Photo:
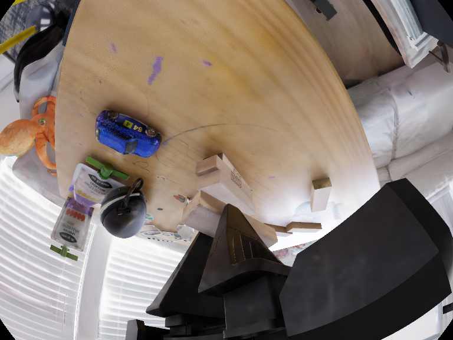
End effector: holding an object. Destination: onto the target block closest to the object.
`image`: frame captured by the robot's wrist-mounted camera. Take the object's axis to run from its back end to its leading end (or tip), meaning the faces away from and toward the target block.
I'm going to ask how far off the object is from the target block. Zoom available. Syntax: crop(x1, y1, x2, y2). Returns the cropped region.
crop(140, 60, 320, 240)
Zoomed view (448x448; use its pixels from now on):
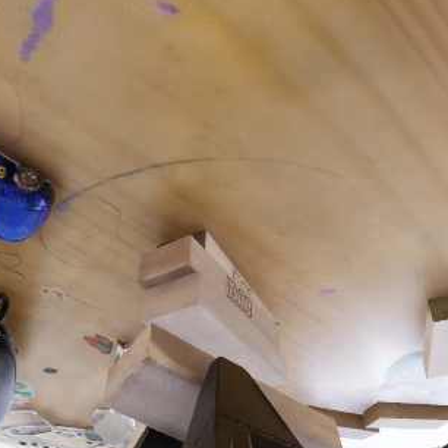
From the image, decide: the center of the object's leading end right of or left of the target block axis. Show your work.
Leading end at [229, 399], target block at [222, 357]
Gap along the axis ≈ 30.6 mm
Pushed straight on, it lands at [231, 318]
Its miss has a component of 7.9 px right
Scale that way ≈ 2.63 px/mm
Offset = 7.9 / 2.63 = 3.0 mm
=> right
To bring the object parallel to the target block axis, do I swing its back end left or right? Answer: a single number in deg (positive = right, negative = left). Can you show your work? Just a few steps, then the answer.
Leading end at [229, 399]
10 mm back along its center line: [231, 423]
If it were straight, that would be at [229, 428]
The difference has a component of 2.4 px right
At about 3.26 px/mm, that's 2.4 / 3.26 = 0.7 mm
Its back end leans asin(0.7 / 10) = 4° that way, so its leading end points left
=> -4
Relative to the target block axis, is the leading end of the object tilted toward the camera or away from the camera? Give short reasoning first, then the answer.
If it were straight, the object would be seen about 68° from end-on
It's seen about 48° from end-on
Its back end leans 68 - 48 = 20° toward the camera, so its leading end points away from the camera
=> away
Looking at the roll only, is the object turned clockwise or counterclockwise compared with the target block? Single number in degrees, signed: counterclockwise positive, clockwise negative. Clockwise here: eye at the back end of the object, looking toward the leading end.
+20
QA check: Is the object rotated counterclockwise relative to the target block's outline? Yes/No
Yes
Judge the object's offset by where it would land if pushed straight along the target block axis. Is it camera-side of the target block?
Yes.
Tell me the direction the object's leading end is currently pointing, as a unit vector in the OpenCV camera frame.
[-0.04, -0.54, 0.84]
